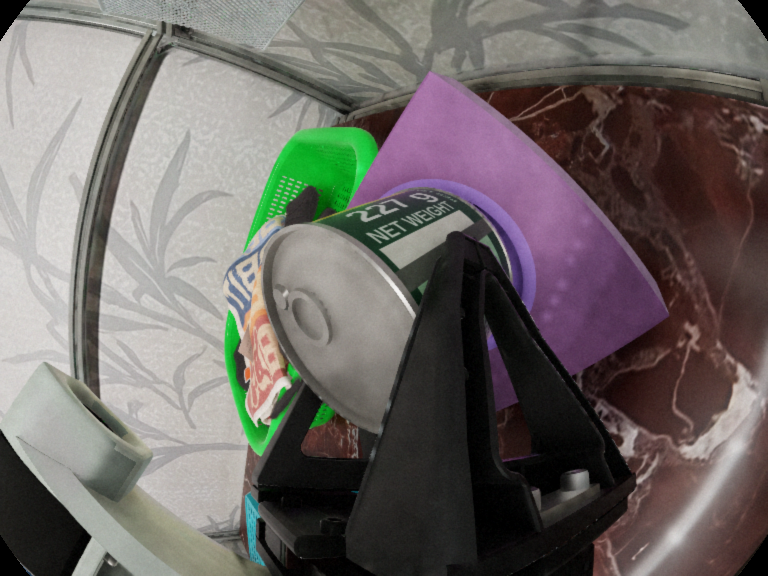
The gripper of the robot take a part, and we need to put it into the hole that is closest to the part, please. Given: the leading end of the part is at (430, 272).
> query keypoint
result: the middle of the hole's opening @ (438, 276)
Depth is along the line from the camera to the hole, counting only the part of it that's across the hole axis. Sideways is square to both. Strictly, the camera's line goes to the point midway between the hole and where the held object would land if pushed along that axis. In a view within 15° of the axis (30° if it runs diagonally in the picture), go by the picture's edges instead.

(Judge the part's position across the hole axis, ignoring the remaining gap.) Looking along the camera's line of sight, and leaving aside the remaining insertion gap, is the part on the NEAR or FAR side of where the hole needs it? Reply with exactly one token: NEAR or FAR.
NEAR
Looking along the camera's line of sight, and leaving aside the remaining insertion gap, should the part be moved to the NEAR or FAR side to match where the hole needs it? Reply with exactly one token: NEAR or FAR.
FAR
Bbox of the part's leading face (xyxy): [365, 186, 513, 345]
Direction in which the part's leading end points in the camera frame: [0.61, -0.40, 0.68]
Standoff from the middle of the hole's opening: 9 mm
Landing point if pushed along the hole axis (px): (438, 264)
